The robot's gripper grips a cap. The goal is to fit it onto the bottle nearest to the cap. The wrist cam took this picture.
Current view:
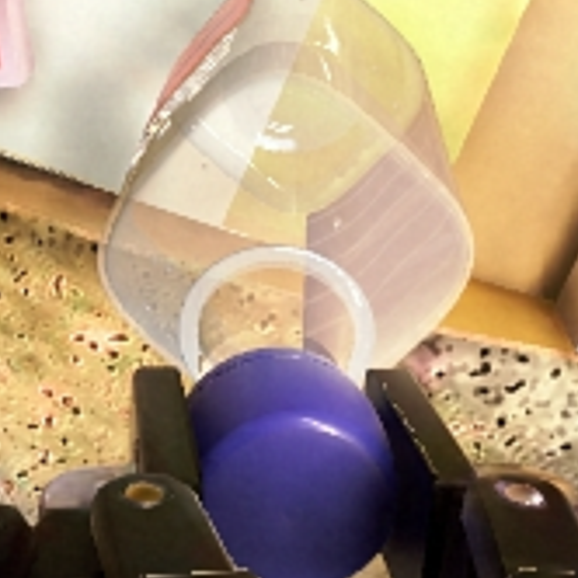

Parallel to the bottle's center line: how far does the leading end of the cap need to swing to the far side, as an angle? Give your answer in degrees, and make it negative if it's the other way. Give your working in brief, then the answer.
Leading end at [271, 432]
20 mm back along its center line: [292, 505]
If it were straight, that would be at [265, 515]
The difference has a component of 10.6 px to the near side
At about 6.06 px/mm, that's 10.6 / 6.06 = 1.7 mm
Its back end leans asin(1.7 / 20) = 5° that way, so its leading end points to the far side
Answer: -5
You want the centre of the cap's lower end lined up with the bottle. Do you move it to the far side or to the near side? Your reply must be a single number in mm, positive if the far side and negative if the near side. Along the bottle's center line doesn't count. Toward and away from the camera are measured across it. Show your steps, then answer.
Leading end at [271, 432], bottle at [271, 393]
Gap along the axis ≈ 8.4 mm
Pushed straight on, it lands at [273, 402]
Its miss has a component of 9.4 px to the far side
Scale that way ≈ 5.48 px/mm
Offset = 9.4 / 5.48 = 1.7 mm
Answer: -1.7
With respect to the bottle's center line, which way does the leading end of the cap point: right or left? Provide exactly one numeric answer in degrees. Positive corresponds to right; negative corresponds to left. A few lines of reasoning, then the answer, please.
Leading end at [271, 432]
20 mm back along its center line: [292, 505]
If it were straight, that would be at [265, 515]
The difference has a component of 26.1 px right
At about 7.57 px/mm, that's 26.1 / 7.57 = 3.4 mm
Its back end leans asin(3.4 / 20) = 10° that way, so its leading end points left
Answer: -10
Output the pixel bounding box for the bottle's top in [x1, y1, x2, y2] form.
[197, 327, 346, 454]
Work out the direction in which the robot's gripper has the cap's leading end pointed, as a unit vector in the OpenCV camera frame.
[-0.04, -0.38, 0.93]
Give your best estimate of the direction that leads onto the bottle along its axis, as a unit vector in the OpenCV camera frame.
[0.13, -0.45, 0.88]
